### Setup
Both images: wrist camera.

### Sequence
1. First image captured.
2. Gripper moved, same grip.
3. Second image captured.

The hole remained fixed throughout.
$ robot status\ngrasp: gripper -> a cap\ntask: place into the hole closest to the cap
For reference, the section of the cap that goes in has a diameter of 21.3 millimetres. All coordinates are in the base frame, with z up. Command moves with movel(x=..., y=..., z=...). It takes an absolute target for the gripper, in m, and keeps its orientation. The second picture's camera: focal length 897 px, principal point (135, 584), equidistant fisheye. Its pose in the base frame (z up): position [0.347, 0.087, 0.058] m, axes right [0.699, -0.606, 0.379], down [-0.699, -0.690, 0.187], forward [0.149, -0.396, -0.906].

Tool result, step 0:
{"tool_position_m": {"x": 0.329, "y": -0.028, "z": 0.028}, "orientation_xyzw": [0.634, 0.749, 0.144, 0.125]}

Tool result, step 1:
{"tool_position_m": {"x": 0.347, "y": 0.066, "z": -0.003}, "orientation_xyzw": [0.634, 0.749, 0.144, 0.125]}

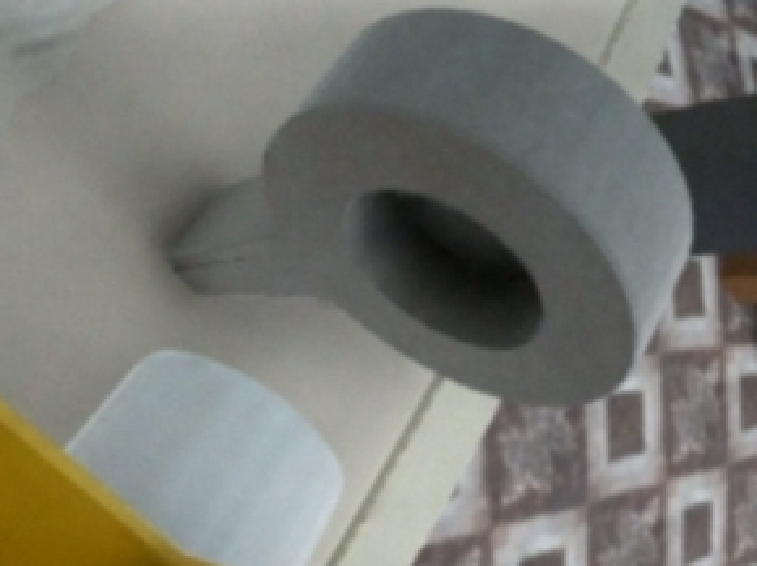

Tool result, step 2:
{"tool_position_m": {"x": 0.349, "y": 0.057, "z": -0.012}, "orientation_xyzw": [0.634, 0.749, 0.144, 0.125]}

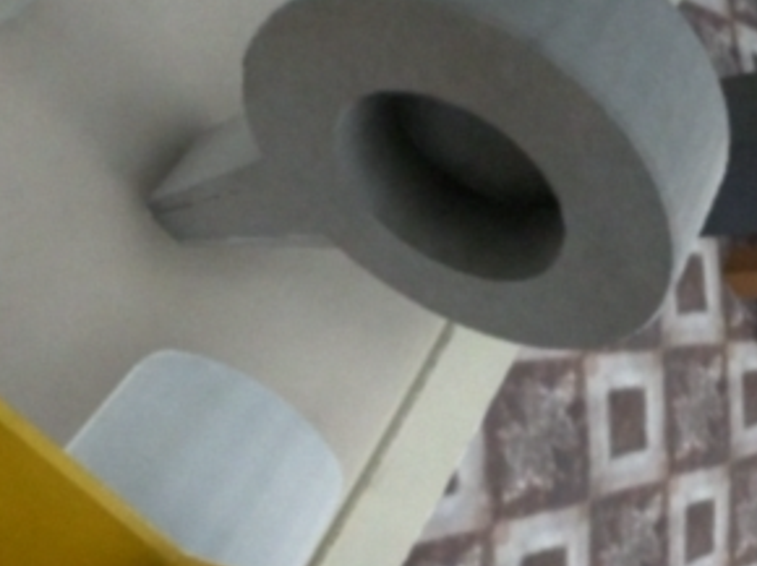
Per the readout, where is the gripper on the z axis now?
-0.012 m

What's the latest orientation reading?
[0.634, 0.749, 0.144, 0.125]

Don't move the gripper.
movel(x=0.349, y=0.057, z=-0.012)

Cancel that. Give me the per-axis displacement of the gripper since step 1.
{"x": 0.002, "y": -0.009, "z": -0.009}
